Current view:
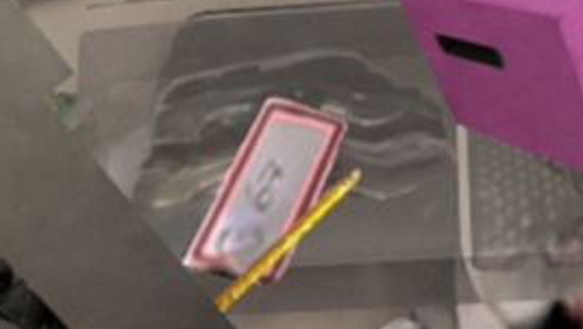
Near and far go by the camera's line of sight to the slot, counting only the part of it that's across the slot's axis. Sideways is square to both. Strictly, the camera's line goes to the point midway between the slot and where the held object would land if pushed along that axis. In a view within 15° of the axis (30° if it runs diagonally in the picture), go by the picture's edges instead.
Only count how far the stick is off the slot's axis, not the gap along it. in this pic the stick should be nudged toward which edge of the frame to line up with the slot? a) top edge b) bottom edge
a
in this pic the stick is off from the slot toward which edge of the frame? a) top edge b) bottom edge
b
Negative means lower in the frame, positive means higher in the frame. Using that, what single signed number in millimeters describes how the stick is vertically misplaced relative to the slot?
-2.7 mm
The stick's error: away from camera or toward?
Away from the camera.
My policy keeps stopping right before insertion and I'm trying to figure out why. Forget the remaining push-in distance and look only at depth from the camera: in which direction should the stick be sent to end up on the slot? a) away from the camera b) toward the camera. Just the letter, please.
b
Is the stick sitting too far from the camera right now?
Yes
